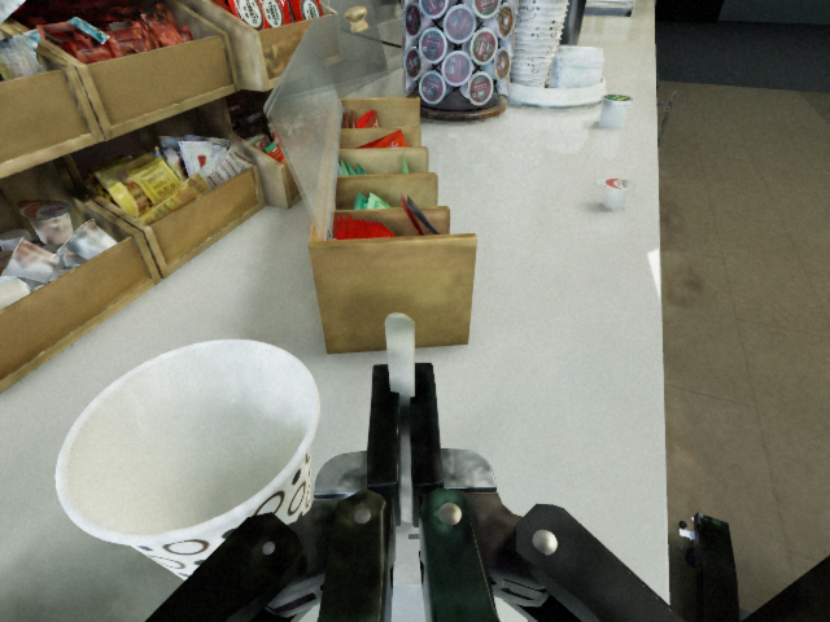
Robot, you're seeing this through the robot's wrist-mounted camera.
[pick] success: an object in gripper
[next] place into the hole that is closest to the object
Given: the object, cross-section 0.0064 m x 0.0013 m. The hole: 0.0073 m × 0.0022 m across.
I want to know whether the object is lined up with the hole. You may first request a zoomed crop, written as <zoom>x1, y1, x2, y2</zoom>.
<zoom>340, 450, 470, 580</zoom>
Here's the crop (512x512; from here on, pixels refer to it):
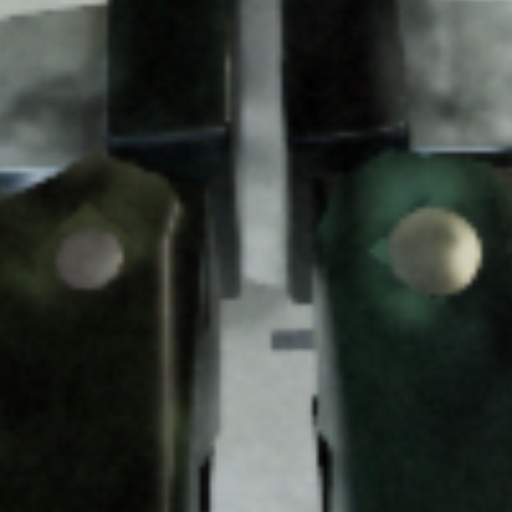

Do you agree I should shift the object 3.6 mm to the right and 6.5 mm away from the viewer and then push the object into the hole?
Not yet. That move goes the wrong way. Tilt the object's rear end 10.8 degrees away from the viewer, pivoting on its lower end. Turn it 14.8 degrees anticlockwise, as seen from its rear end. Move the object 3.6 mm to the right and 6.5 mm toward the viewer. Then slide it straight in.
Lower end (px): [271, 279]
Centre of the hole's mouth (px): [304, 339]
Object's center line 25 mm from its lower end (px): [267, 203]
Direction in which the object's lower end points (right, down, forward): [0.00, 0.65, 0.76]
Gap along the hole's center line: 0.6 mm
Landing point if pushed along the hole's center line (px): [271, 282]
